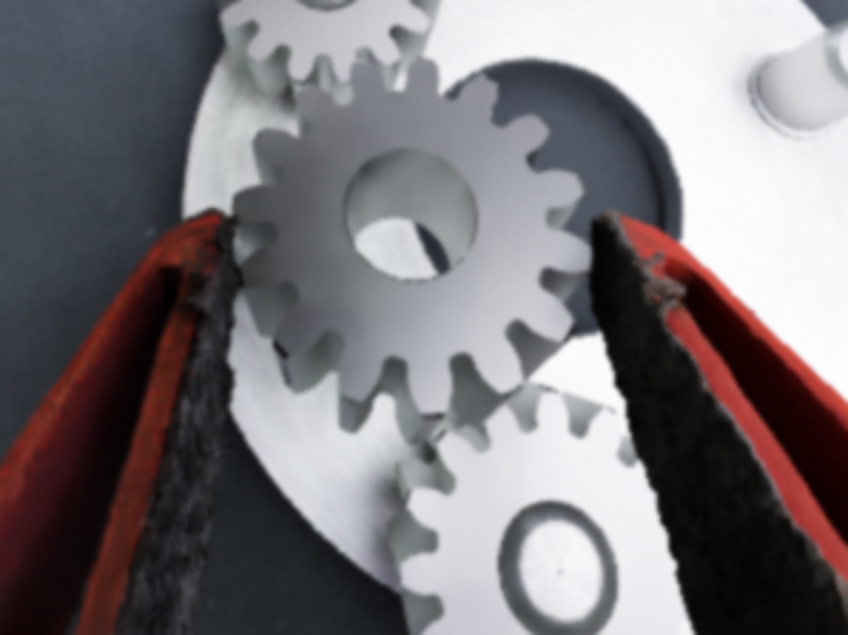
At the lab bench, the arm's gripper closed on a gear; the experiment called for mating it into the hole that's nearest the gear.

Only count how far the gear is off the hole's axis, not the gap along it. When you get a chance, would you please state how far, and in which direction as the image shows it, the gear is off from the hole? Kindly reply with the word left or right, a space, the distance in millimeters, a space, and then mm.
left 30.4 mm

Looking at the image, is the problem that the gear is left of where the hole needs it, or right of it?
It's left of it.

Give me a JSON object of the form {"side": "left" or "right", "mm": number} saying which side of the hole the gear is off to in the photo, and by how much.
{"side": "left", "mm": 30.4}

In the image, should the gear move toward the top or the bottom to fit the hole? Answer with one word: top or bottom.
top

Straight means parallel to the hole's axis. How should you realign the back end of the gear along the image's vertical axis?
Tilt it down

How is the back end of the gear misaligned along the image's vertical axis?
Tilted up

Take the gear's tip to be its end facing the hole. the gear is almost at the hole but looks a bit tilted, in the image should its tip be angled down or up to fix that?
its tip should be angled up.
